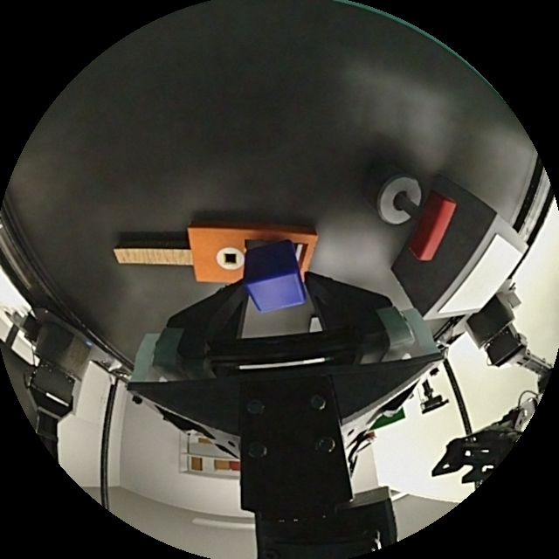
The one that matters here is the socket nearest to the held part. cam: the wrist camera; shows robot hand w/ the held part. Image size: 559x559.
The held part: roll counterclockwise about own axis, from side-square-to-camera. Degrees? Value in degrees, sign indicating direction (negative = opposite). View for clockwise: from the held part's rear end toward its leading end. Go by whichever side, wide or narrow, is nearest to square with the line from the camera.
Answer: 10.8

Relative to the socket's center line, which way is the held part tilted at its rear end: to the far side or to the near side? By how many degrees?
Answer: near side, 0.9°

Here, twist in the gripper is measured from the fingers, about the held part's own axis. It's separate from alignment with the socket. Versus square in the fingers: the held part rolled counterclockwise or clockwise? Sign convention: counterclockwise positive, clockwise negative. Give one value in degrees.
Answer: 10.9

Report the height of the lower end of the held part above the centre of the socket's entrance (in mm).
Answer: 5.2 mm

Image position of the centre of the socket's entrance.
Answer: (273, 261)

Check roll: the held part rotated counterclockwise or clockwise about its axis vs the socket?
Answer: counterclockwise

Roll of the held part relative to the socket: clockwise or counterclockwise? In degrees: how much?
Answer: counterclockwise, 22.4°

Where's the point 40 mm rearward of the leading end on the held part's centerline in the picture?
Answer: (276, 293)

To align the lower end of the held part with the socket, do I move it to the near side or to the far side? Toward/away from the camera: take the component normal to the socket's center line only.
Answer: far side

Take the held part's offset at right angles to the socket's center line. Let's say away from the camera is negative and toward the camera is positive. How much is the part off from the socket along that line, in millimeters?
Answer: +5.8 mm

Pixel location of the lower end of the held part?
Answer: (273, 260)

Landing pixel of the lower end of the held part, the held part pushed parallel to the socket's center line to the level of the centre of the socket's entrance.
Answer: (272, 256)

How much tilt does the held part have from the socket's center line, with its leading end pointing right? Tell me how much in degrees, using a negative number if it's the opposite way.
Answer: -0.3

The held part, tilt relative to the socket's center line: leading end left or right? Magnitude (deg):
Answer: left, 0.3°
